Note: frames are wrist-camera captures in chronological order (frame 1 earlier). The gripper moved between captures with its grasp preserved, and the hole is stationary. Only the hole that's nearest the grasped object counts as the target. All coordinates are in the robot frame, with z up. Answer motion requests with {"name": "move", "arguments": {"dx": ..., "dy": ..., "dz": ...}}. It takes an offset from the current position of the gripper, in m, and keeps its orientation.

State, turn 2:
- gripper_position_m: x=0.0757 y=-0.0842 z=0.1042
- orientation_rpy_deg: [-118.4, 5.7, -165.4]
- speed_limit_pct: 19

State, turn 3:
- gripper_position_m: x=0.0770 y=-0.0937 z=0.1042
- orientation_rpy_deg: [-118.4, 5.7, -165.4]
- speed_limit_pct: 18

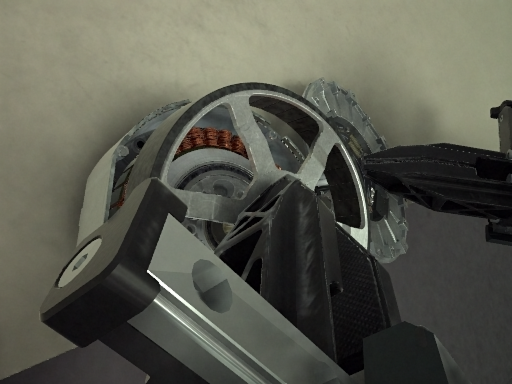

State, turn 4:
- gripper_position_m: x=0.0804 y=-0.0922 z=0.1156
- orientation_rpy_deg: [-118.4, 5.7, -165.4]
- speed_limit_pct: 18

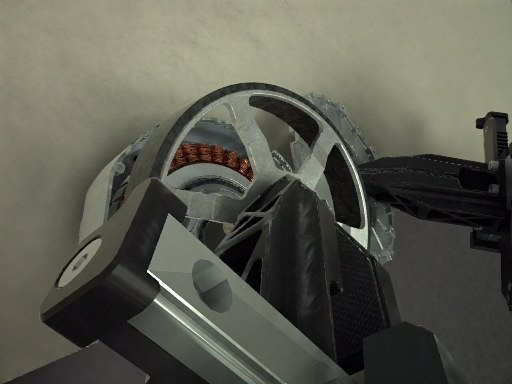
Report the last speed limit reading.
18%
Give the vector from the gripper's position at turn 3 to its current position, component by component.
x=0.0034 y=0.0015 z=0.0114
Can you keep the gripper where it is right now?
{"name": "move", "arguments": {"dx": 0.0000, "dy": 0.0000, "dz": 0.0000}}
